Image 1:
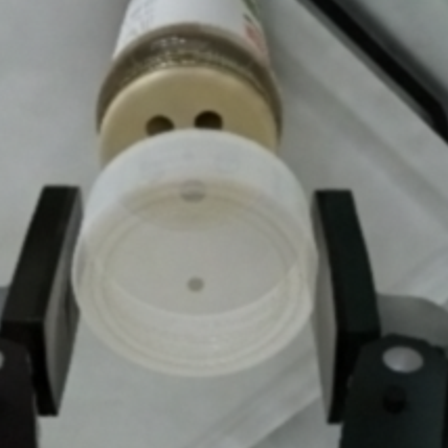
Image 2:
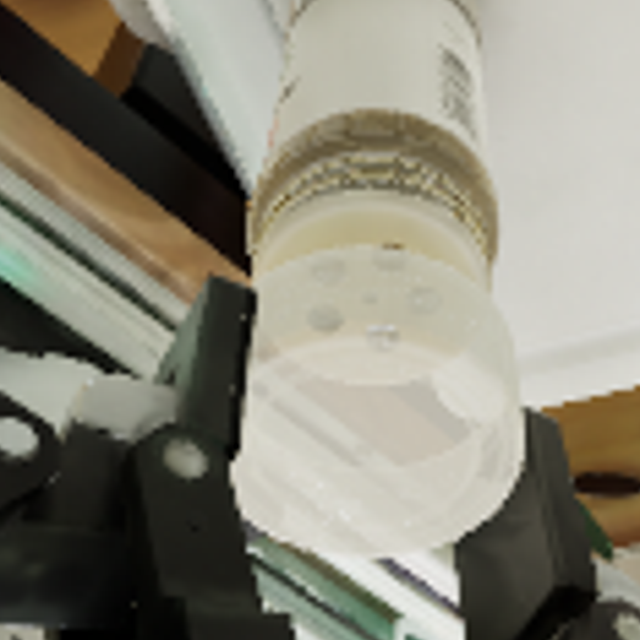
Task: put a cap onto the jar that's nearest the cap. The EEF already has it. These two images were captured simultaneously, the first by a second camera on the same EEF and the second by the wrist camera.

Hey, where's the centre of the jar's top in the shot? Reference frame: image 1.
(187, 156)

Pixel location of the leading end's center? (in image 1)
(197, 229)

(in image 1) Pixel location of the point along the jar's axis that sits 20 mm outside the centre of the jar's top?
(185, 202)

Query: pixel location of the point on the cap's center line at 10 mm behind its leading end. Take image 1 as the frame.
(196, 259)

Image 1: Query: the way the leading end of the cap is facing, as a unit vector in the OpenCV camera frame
[0.02, -0.47, 0.88]

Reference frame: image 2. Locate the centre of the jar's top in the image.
(370, 299)

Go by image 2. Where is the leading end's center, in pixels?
(366, 366)

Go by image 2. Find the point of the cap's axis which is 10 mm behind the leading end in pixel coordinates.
(364, 413)

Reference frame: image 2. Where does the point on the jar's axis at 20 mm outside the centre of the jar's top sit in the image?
(366, 380)

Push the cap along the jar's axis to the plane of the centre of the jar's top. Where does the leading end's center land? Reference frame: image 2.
(370, 274)

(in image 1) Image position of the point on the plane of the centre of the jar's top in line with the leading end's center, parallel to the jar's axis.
(198, 174)

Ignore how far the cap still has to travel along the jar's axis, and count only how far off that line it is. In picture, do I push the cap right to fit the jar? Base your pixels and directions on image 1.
No

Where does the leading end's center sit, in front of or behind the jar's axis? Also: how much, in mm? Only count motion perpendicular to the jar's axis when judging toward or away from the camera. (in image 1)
4.4 mm behind

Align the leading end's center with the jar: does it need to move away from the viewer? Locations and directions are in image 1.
No
